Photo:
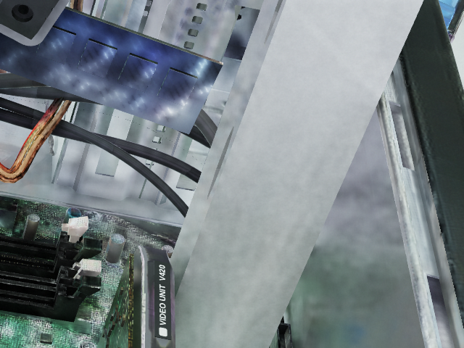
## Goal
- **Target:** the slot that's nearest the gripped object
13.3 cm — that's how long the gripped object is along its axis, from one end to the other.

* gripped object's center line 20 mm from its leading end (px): (147, 78)
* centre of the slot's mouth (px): (220, 163)

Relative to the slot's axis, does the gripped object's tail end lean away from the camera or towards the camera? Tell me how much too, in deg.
1° away
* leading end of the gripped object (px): (205, 99)
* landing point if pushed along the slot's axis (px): (231, 104)

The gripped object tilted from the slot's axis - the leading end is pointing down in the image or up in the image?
down
